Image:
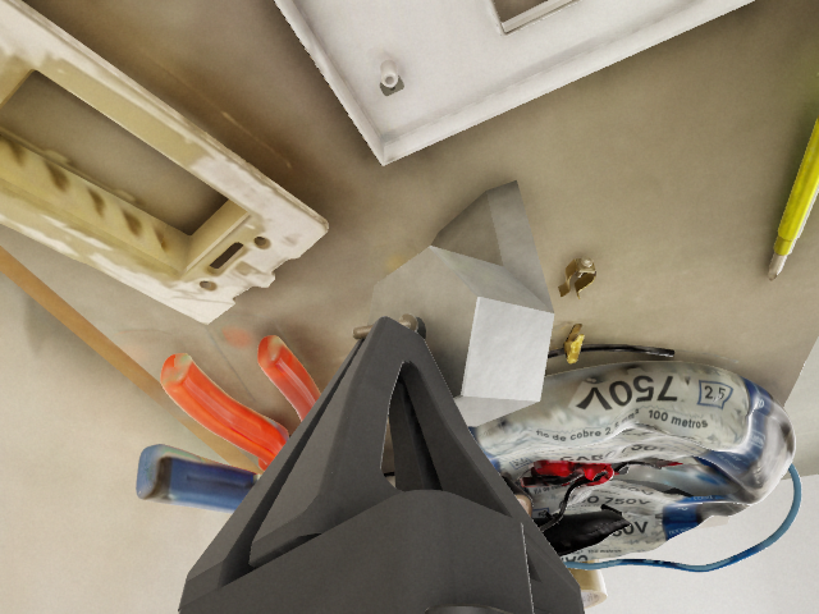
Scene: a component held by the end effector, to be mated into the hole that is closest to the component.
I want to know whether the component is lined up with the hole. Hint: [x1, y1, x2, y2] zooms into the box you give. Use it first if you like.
[320, 230, 480, 390]
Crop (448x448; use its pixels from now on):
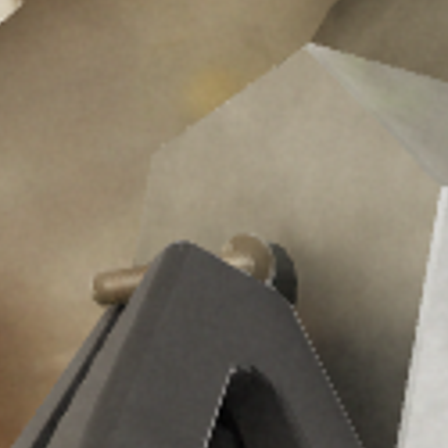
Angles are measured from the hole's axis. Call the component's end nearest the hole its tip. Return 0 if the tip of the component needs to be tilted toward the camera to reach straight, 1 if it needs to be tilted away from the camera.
0
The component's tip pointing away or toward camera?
away
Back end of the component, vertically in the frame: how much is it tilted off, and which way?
12°, down
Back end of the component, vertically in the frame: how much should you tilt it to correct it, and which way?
12°, up
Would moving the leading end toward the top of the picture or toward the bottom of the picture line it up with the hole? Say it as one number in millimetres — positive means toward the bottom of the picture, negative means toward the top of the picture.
+2.9
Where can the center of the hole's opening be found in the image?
(261, 292)
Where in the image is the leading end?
(255, 263)
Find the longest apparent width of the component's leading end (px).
61 px
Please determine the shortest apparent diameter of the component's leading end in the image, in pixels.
48 px
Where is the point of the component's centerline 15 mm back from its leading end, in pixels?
(161, 279)
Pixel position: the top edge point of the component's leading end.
(256, 232)
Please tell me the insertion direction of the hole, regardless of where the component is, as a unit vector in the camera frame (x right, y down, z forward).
[0.74, 0.14, 0.65]
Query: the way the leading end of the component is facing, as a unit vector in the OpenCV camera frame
[0.60, -0.08, 0.79]
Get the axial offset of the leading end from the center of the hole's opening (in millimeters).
1.3 mm
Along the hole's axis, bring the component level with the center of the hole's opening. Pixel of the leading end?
(264, 264)
